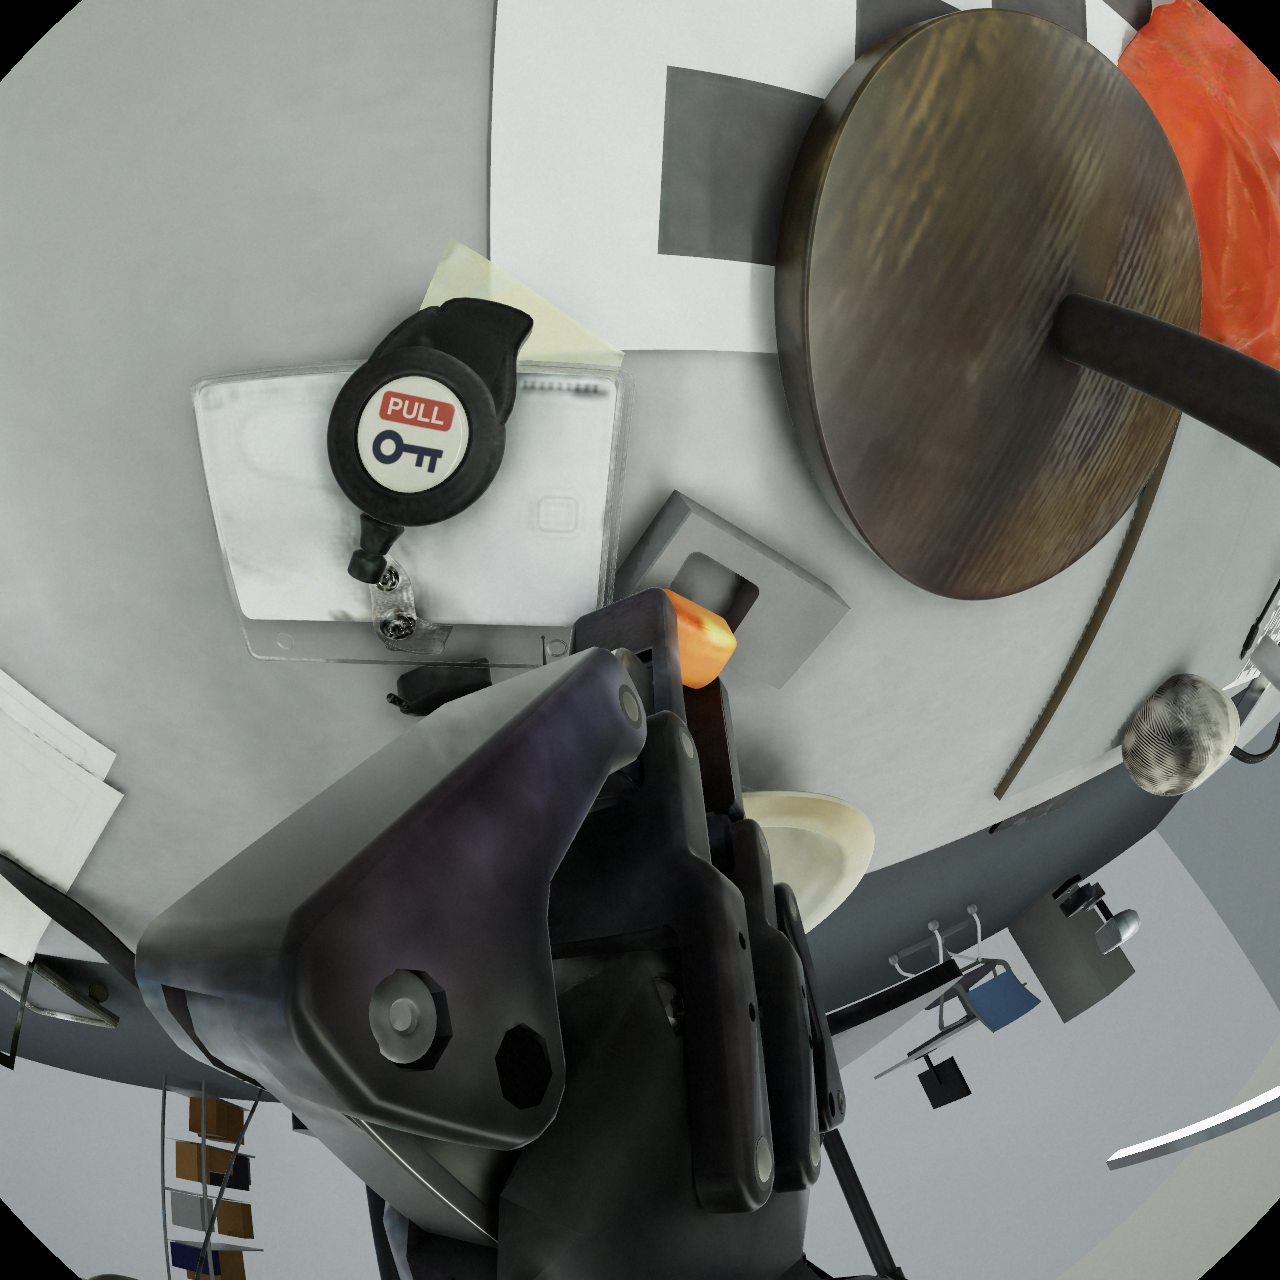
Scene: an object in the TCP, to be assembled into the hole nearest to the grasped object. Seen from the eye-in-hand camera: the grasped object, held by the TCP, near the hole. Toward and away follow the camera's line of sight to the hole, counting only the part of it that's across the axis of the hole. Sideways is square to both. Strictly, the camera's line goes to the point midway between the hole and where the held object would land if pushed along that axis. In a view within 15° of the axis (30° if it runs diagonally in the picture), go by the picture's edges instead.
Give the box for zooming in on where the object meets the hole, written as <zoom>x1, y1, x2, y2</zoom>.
<zoom>510, 420, 850, 760</zoom>
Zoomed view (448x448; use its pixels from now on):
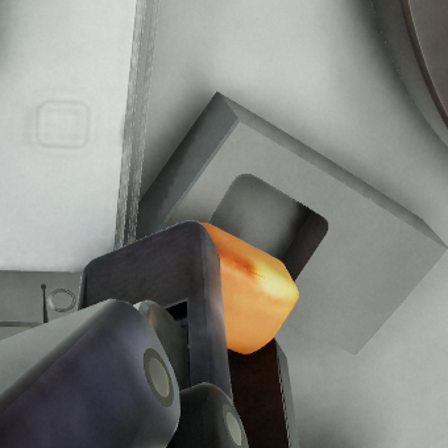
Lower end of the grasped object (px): (219,271)
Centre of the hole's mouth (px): (264,237)
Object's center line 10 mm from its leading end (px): (237,304)
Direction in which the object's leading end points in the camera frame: [-0.25, -0.59, 0.77]
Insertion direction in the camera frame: [-0.25, -0.59, 0.77]
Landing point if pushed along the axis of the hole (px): (218,268)
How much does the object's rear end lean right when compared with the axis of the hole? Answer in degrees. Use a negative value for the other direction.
0.0
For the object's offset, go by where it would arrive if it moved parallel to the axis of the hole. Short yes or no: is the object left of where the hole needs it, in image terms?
Yes
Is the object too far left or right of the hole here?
left
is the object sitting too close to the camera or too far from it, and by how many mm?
too far from the camera, 1.1 mm
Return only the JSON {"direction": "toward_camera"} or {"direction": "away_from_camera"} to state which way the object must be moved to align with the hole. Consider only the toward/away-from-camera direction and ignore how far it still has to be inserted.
{"direction": "toward_camera"}
